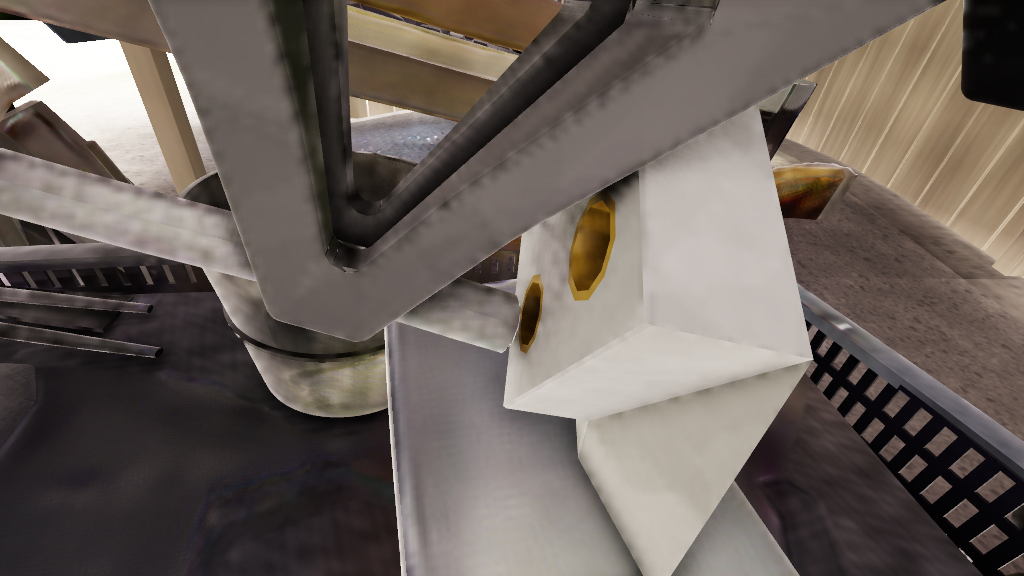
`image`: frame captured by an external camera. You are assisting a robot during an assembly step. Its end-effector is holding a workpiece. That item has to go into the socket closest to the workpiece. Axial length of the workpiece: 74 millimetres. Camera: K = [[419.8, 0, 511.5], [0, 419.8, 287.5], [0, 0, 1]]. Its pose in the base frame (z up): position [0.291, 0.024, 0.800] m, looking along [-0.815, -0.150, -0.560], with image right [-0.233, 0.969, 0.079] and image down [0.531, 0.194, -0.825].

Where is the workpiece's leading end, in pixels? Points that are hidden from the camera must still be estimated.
(508, 323)
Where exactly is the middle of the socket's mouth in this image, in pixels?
(530, 312)
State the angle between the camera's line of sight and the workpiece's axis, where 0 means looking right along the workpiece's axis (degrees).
69°
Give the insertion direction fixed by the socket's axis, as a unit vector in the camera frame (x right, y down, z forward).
[0.96, 0.20, 0.20]
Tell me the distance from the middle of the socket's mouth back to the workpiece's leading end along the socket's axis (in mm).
3 mm
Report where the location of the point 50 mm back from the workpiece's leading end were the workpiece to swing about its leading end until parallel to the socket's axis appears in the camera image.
(215, 266)
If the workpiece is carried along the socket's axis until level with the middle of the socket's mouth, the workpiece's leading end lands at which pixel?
(524, 326)
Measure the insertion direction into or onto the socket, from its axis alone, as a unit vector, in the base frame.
[-0.28, 0.94, -0.21]
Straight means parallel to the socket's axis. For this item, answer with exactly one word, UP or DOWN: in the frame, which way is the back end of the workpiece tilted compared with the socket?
UP
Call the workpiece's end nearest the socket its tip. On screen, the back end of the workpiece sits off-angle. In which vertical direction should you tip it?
Down
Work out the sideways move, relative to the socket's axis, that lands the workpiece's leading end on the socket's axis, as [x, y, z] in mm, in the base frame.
[-0.1, 0.7, 3.4]
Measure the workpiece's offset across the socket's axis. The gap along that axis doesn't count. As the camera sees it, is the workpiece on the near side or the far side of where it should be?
the far side
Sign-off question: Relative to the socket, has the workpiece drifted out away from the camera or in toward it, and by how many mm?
Out away from the camera, 2 mm
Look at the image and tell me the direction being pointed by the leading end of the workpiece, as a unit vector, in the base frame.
[-0.33, 0.87, -0.37]
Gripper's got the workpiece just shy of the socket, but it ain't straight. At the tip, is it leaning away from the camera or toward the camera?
Away
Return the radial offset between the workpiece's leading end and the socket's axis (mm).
3 mm
